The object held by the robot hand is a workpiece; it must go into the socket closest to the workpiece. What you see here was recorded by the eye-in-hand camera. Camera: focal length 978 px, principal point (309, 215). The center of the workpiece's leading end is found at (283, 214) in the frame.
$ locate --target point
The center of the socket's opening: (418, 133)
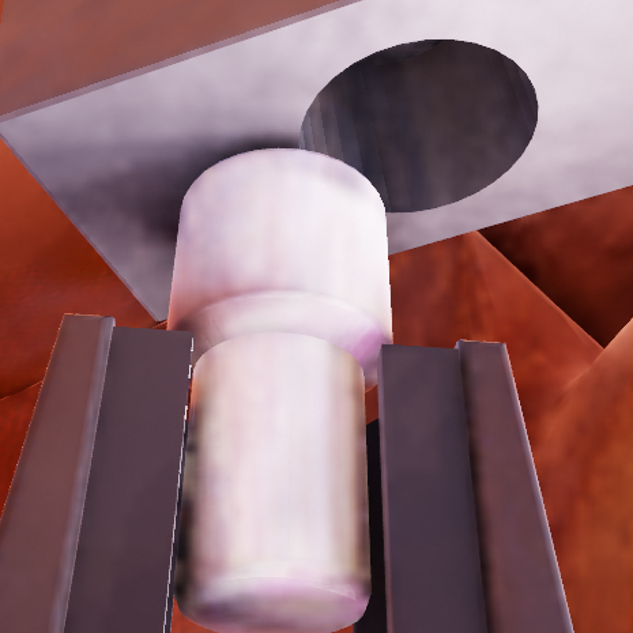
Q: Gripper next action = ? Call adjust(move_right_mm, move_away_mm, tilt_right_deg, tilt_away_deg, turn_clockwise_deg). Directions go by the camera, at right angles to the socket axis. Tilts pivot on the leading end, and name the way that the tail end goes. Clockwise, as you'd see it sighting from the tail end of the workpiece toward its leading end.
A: adjust(17.1, -7.5, 6, 0, 0)
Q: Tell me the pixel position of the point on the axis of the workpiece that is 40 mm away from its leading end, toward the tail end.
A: (273, 547)
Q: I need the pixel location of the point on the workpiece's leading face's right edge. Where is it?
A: (385, 205)
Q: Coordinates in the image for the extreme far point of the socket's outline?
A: (426, 210)
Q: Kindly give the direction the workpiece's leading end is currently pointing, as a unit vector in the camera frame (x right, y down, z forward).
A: [0.01, -0.77, 0.64]
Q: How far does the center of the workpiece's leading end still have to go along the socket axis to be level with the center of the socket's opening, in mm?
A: 2 mm
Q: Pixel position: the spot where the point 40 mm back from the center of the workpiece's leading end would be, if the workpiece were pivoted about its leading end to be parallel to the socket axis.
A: (321, 542)
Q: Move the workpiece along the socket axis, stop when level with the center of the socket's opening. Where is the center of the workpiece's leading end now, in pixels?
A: (282, 202)
